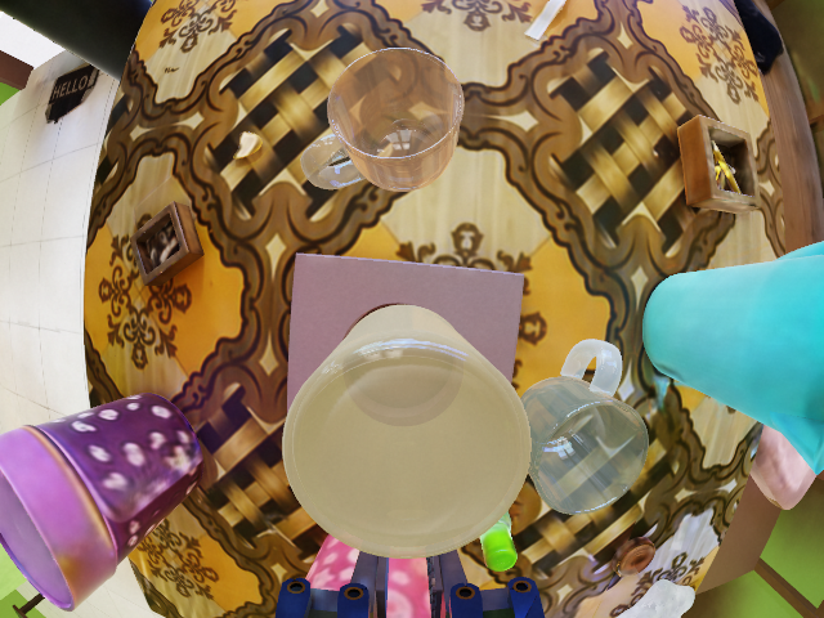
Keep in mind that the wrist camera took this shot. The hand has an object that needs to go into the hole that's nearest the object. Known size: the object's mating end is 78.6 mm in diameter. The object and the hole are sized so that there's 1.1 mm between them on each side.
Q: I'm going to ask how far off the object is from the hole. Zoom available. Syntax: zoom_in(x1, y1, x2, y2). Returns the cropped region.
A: zoom_in(270, 230, 540, 500)
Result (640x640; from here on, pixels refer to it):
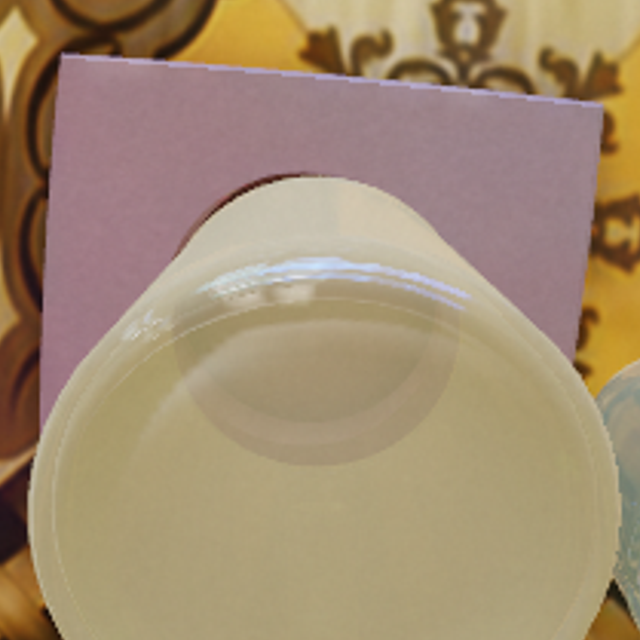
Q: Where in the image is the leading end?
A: (316, 330)
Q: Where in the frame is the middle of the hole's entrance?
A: (300, 313)
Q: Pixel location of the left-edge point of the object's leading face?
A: (163, 329)
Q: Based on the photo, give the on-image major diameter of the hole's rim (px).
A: 279 px
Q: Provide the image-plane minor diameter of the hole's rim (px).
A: 270 px
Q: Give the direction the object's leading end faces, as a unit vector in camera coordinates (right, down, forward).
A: [-0.03, -0.05, 1.00]
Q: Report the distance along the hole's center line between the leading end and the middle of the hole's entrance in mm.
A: Unclear from nearly end-on: probably 24 to 50 mm. A side view would settle it.
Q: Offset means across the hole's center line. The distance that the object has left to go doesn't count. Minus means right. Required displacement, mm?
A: 7 mm
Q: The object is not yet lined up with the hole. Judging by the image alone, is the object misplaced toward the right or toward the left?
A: Toward the right
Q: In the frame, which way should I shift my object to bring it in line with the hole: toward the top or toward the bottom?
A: bottom
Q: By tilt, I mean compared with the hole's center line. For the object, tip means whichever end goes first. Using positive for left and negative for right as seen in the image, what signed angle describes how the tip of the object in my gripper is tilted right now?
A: 4°
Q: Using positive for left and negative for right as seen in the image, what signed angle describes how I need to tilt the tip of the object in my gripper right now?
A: -4°
